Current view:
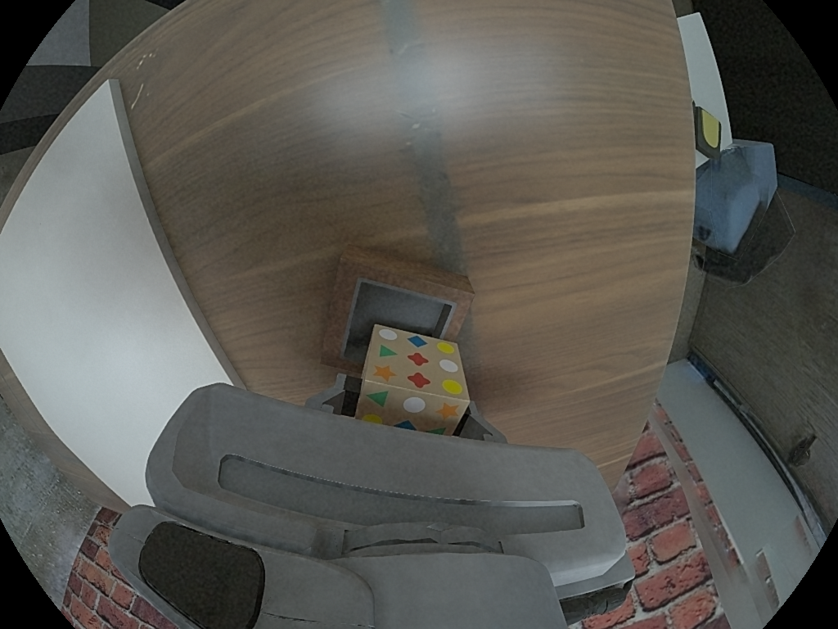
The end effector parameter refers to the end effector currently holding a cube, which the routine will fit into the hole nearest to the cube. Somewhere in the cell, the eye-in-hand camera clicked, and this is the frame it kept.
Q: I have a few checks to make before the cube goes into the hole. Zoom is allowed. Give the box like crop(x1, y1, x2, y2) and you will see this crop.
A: crop(290, 210, 530, 450)
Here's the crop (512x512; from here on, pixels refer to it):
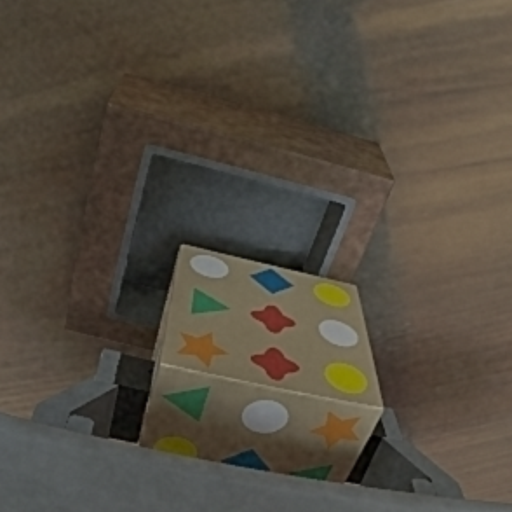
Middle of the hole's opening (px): [224, 262]
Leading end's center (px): [246, 334]
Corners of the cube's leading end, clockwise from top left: [180, 242], [357, 284], [302, 411], [146, 378]
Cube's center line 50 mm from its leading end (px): [245, 453]
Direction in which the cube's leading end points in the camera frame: [-0.03, -0.47, 0.88]
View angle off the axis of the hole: 32.7 degrees
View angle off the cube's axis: 37.6 degrees
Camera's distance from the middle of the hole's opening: 20.1 cm
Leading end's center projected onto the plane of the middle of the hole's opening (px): [246, 331]
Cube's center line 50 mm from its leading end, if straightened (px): [247, 455]

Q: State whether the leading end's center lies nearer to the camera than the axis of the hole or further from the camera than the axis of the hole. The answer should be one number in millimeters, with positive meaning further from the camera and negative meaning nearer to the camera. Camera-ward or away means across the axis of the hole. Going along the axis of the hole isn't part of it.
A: 26

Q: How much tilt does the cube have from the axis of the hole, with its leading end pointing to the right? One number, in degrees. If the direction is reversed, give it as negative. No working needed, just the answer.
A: 0.7

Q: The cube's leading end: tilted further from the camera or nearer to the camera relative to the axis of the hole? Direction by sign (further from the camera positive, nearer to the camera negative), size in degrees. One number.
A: 1.1

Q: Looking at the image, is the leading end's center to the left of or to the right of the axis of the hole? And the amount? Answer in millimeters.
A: Right, 7 mm

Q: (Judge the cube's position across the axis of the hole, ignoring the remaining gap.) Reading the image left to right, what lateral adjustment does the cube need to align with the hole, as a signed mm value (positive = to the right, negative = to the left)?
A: -7 mm
